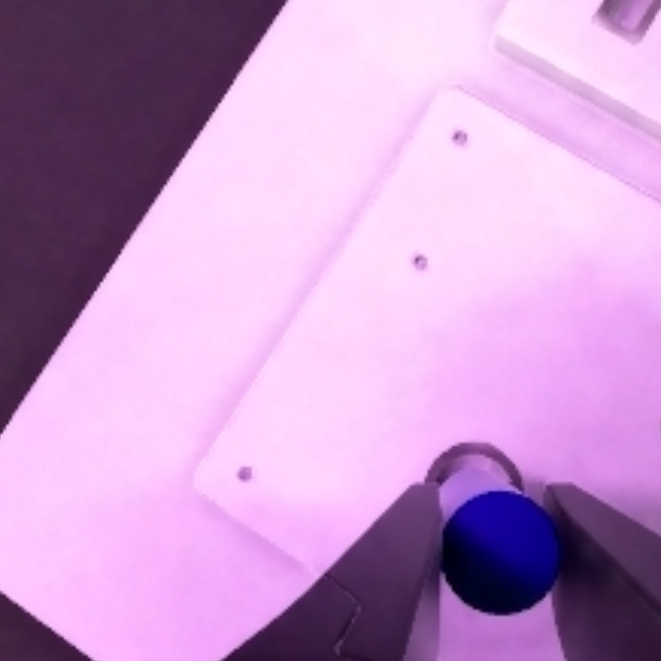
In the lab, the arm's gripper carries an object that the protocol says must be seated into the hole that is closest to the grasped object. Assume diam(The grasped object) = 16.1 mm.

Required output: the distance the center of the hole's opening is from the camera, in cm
16.0 cm

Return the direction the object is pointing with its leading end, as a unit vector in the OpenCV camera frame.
[-0.01, 0.11, 0.99]

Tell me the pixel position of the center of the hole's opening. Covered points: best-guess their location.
(473,493)

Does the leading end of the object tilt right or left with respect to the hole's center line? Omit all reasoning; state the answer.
left

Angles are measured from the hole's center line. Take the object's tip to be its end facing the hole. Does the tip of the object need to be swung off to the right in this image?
Yes.

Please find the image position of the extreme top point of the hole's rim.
(472,453)

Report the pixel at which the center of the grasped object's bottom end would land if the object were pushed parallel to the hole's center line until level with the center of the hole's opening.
(475,501)

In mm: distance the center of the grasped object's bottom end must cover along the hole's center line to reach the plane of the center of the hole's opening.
Can't tell exactly from nearly end-on: roughly 8 to 25 mm. A side view would help.

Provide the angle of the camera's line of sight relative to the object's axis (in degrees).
8

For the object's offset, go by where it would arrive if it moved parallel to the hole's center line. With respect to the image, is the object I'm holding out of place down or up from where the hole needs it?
down

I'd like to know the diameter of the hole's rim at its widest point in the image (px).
81

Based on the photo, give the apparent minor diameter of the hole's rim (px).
77
